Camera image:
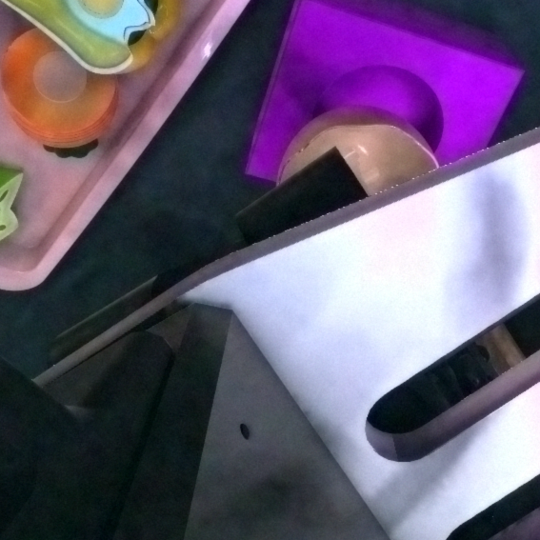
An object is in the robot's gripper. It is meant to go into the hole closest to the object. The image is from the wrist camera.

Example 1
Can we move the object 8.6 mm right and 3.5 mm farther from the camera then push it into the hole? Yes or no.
Yes. It's already straight, so go ahead.
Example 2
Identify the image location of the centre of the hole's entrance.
(377,127)
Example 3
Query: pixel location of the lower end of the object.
(352,144)
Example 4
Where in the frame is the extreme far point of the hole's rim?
(384,183)
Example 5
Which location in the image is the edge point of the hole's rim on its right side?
(443,119)
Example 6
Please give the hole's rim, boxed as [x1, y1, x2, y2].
[311, 65, 443, 184]
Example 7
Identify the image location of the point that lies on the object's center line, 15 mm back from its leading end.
(356,170)
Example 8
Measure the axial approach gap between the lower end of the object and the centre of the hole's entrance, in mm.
16.5 mm
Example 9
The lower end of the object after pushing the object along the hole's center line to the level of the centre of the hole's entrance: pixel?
(350,121)
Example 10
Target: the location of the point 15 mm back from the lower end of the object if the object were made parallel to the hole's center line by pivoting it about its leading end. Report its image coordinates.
(355,169)
